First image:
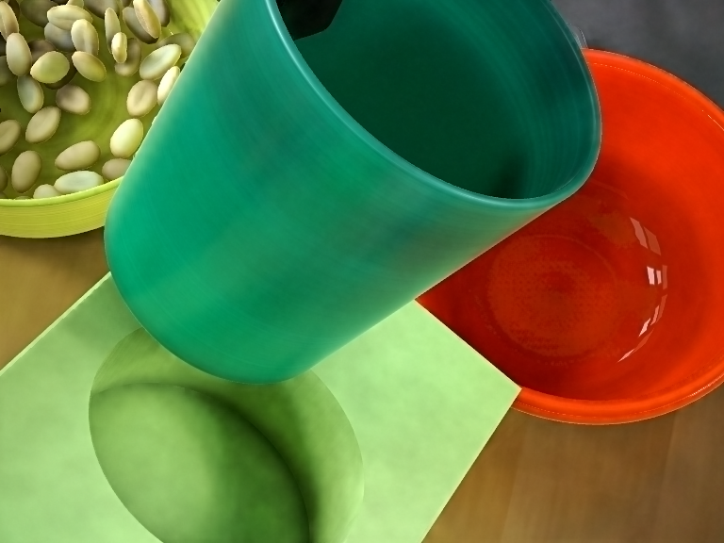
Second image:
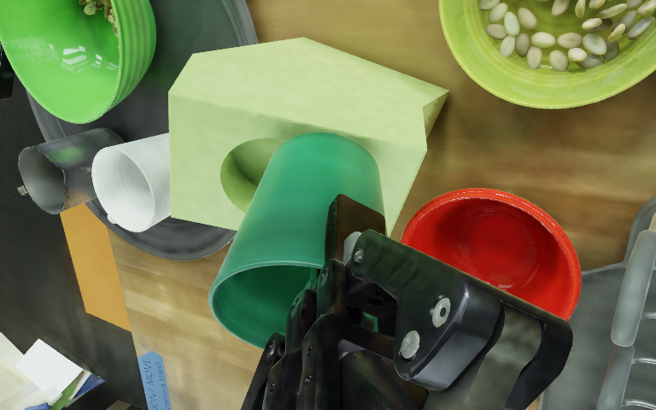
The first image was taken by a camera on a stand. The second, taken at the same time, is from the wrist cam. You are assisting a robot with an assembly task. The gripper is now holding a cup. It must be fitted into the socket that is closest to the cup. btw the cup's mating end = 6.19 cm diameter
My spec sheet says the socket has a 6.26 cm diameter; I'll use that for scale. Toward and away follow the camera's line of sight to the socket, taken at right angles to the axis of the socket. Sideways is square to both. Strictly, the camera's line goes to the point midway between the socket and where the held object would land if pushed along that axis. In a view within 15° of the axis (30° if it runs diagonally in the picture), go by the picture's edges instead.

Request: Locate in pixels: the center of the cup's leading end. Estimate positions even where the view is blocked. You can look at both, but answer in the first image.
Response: (219, 273)
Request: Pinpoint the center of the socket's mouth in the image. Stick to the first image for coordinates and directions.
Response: (231, 441)
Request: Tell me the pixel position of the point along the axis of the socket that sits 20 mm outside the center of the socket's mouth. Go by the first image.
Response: (273, 388)
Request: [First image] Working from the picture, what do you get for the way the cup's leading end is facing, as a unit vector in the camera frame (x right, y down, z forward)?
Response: [-0.54, 0.53, 0.66]
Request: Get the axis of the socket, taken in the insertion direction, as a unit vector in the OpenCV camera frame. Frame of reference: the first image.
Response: [-0.47, 0.59, 0.66]
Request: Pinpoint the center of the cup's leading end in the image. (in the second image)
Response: (324, 173)
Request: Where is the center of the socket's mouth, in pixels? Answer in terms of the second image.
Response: (275, 184)
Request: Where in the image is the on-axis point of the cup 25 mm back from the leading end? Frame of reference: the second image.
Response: (319, 209)
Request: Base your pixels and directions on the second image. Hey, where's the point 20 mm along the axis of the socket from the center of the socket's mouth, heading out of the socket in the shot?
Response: (269, 208)
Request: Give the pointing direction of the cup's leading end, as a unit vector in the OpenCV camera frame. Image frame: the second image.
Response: [0.10, -0.74, 0.66]
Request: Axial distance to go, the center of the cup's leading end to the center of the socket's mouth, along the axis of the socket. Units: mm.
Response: 11.9 mm
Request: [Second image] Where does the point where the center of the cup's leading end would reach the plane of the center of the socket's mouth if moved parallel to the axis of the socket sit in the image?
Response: (326, 158)
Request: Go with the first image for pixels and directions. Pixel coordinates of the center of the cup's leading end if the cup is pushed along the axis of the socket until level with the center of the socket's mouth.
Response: (196, 305)
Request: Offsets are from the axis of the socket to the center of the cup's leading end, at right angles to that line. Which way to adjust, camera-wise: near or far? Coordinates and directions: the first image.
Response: Near.
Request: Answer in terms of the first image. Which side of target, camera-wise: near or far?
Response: Far.
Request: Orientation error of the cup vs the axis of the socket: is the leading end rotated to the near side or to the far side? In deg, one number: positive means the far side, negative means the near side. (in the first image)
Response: 0
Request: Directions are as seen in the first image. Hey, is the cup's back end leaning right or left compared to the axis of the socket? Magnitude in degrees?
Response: right, 5°
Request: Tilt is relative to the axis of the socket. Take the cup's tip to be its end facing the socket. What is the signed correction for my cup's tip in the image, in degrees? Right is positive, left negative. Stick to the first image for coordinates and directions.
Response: 5°
